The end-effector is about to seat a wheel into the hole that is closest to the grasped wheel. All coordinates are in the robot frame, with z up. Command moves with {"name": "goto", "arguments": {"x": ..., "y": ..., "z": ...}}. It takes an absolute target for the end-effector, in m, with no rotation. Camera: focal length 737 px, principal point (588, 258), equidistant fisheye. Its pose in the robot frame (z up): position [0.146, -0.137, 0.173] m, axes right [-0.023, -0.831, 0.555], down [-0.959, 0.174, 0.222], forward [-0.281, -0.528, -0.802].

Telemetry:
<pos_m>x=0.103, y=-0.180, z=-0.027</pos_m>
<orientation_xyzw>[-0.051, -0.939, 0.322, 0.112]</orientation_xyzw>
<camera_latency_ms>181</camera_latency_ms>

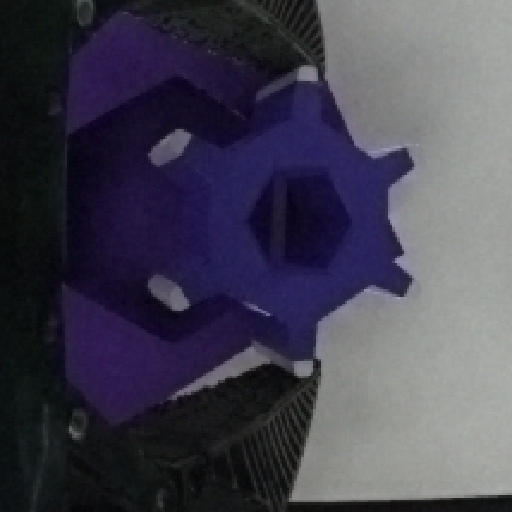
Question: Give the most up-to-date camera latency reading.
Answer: 181 ms

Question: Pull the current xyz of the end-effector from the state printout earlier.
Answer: x=0.103, y=-0.180, z=-0.027
